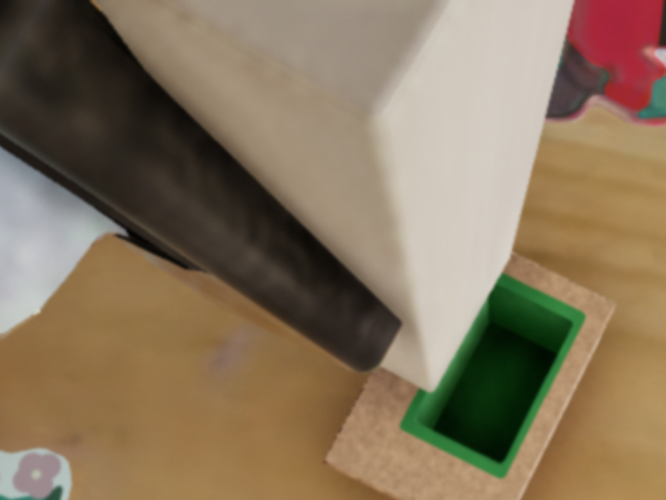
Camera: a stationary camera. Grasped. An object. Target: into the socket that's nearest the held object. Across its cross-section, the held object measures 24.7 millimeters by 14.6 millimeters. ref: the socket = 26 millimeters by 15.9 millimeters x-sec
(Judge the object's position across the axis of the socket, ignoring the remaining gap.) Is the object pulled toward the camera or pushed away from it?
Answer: pushed
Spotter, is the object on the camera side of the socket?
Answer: No
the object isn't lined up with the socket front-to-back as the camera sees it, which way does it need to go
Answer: forward, toward the camera
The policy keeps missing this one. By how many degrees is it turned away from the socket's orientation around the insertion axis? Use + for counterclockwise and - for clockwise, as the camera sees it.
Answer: -1.6°
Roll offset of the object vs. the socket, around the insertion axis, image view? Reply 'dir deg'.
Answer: cw 1.6
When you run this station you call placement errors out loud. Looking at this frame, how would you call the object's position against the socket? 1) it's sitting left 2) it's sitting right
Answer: 1
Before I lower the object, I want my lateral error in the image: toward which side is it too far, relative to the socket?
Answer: The left.
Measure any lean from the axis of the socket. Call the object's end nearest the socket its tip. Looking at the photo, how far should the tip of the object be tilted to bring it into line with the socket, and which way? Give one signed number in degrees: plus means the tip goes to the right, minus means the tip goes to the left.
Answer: 3.7°
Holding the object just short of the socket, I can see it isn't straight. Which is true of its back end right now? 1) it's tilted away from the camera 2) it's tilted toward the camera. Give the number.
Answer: 2
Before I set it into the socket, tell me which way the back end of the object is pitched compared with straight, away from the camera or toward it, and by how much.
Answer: Toward the camera by 4.4°
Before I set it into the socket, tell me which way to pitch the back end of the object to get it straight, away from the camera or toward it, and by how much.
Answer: Away from the camera by 4.4°
